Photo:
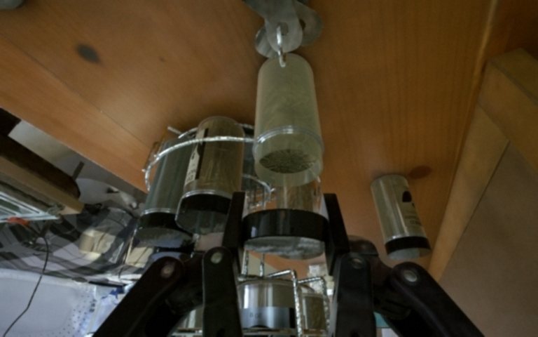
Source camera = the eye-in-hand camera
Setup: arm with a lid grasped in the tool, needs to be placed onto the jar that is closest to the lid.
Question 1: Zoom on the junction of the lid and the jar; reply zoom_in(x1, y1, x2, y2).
zoom_in(190, 120, 350, 280)
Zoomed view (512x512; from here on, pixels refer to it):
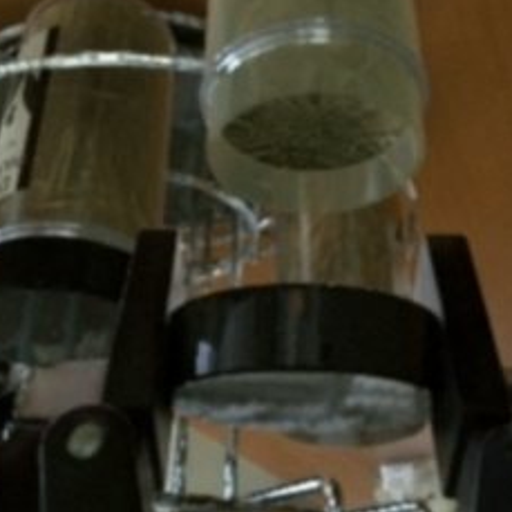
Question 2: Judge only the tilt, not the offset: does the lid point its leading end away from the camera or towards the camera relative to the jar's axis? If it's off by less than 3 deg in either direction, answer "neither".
towards
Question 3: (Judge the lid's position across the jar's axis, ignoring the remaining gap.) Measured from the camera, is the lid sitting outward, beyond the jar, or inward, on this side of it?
Outward
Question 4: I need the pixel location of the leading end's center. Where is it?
[302, 329]
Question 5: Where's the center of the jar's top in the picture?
[315, 158]
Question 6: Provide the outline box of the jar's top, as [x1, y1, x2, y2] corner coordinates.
[206, 87, 426, 214]
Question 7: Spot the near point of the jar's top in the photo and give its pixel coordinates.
[314, 87]
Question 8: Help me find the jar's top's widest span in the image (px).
220
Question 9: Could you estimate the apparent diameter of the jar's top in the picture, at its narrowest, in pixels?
126
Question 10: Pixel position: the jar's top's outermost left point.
[206, 161]
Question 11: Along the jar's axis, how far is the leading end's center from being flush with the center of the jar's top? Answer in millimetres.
33 mm
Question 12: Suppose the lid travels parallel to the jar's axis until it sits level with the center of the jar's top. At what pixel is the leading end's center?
[299, 166]
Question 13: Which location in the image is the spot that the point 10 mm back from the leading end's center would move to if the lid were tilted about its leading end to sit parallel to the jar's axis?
[304, 390]
